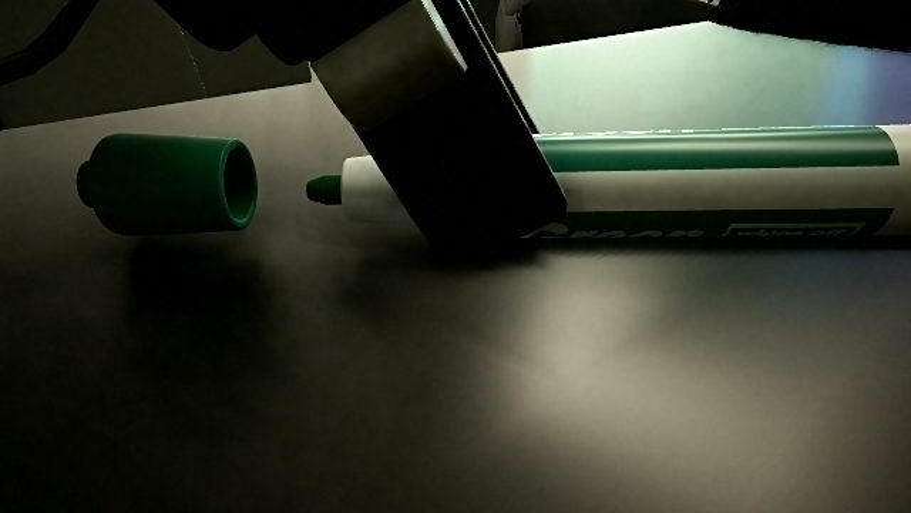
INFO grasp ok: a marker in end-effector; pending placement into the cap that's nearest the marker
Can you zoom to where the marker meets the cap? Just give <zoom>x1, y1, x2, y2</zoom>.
<zoom>170, 90, 410, 330</zoom>
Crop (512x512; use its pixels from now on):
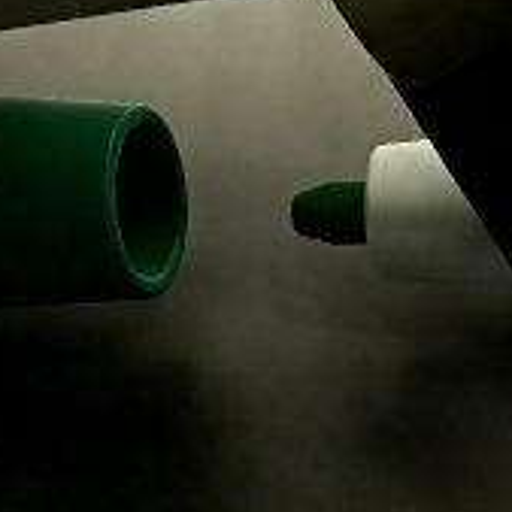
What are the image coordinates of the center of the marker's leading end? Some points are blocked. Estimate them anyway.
[295, 213]
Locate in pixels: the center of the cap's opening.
[151, 201]
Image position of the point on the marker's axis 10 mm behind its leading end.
[414, 211]
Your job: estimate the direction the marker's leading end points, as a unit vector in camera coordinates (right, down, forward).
[-1.00, 0.01, 0.06]
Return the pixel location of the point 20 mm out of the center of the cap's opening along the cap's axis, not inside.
[394, 198]
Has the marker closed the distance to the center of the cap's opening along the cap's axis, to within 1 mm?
no
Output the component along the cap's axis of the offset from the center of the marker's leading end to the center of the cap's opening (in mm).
10.9
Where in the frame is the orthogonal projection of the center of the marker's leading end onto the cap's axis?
[282, 199]
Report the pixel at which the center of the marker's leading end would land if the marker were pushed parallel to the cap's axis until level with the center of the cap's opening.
[167, 215]
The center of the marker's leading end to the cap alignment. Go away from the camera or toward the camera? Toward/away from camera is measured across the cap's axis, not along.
toward
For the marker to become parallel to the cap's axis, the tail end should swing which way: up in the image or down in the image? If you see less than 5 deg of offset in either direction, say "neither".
neither
